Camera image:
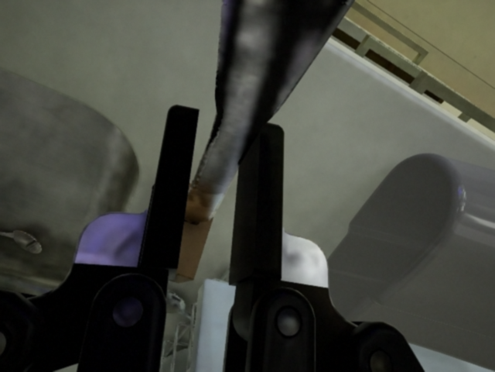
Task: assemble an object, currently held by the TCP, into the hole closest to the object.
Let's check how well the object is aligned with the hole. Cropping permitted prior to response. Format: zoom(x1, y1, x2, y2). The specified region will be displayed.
zoom(160, 150, 270, 260)
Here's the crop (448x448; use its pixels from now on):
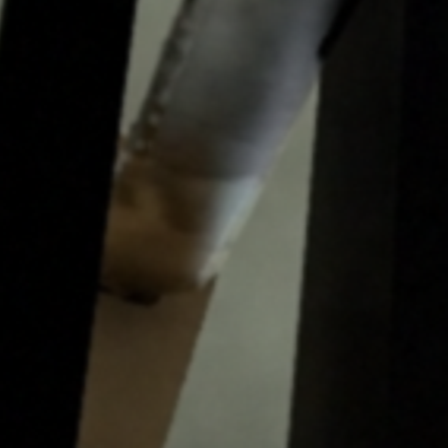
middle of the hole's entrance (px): (103, 267)
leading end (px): (142, 282)
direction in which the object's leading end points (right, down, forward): [-0.25, 0.31, 0.92]
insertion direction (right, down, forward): [-0.42, 0.31, 0.85]
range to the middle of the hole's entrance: 17.7 cm
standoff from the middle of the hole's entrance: 1.1 mm
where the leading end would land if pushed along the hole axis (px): (139, 284)
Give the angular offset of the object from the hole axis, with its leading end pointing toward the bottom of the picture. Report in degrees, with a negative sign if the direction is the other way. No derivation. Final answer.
-2
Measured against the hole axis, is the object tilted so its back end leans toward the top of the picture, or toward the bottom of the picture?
down
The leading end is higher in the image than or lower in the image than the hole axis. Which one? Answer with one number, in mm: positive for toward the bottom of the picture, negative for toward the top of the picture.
1.7
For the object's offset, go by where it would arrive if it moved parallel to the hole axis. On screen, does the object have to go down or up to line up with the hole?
Up
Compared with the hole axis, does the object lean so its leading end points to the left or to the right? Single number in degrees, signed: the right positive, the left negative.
11
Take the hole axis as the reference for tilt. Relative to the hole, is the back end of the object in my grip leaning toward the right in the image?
No
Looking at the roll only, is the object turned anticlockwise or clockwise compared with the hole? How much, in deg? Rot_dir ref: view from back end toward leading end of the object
8° anticlockwise
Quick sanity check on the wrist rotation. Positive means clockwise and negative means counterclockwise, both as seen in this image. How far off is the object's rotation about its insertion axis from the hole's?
-8°
